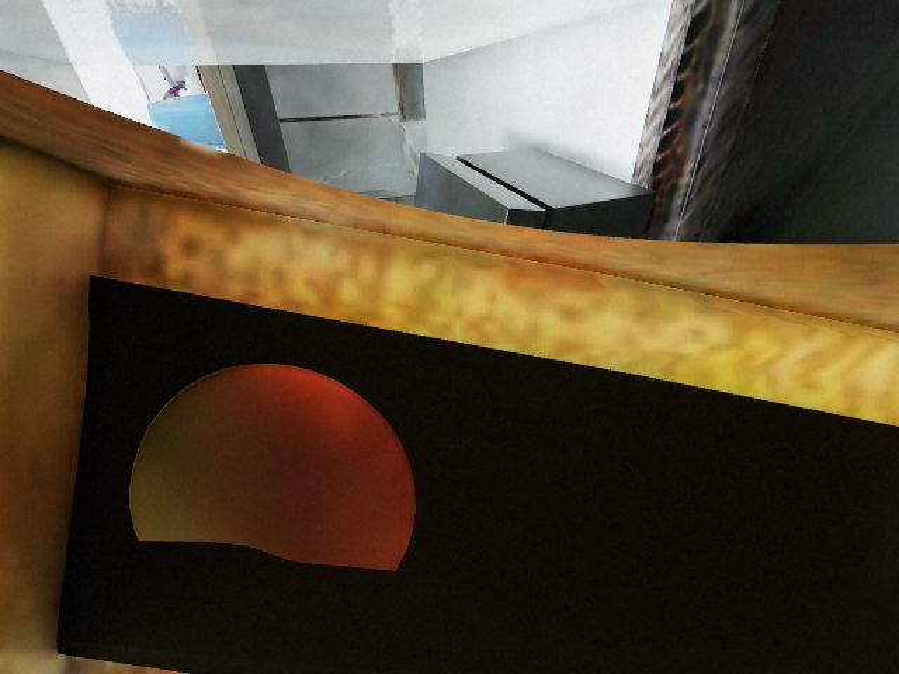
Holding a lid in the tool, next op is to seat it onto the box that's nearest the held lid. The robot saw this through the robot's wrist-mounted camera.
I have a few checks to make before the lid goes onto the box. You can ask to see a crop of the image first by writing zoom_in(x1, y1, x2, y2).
zoom_in(260, 10, 690, 440)
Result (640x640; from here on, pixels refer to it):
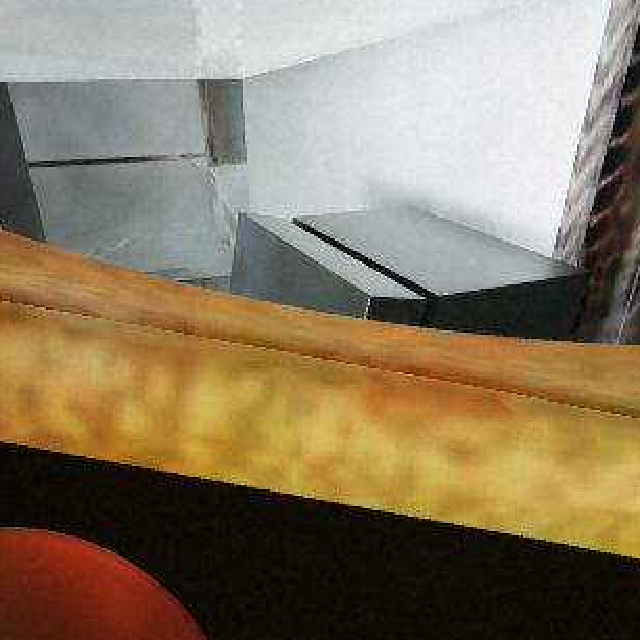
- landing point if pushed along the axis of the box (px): [339, 377]
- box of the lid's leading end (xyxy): [245, 217, 427, 561]
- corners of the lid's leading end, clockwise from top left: [280, 217], [427, 299], [340, 561], [245, 429]
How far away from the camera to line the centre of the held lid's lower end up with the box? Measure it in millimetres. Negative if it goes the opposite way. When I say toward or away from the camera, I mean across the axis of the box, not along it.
-1.0
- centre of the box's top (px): [341, 380]
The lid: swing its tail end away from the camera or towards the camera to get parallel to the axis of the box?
away
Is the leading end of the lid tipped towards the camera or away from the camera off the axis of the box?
away
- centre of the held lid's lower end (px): [310, 383]
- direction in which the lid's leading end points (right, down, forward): [0.89, -0.11, 0.44]
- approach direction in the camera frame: [0.92, -0.25, 0.31]
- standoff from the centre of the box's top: 13.2 mm
